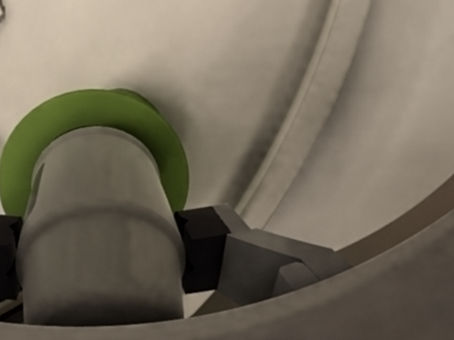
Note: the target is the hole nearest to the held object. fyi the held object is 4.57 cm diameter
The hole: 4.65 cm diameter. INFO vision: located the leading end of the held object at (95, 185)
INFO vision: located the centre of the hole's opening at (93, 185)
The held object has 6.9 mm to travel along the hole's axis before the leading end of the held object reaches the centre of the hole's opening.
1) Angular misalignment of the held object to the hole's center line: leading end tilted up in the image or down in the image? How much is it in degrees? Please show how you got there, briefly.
Leading end at (95, 185)
50 mm back along its center line: (101, 272)
If it were straight, that would be at (99, 234)
The difference has a component of 39.1 px down in the image
At about 3.84 px/mm, that's 39.1 / 3.84 = 10.2 mm
Its tail end leans asin(10.2 / 50) = 12° that way, so its leading end points up in the image
Answer: Up, 12°
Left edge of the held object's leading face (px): (32, 184)
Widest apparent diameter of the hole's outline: 122 px
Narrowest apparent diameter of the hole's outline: 114 px
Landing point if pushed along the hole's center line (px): (95, 181)
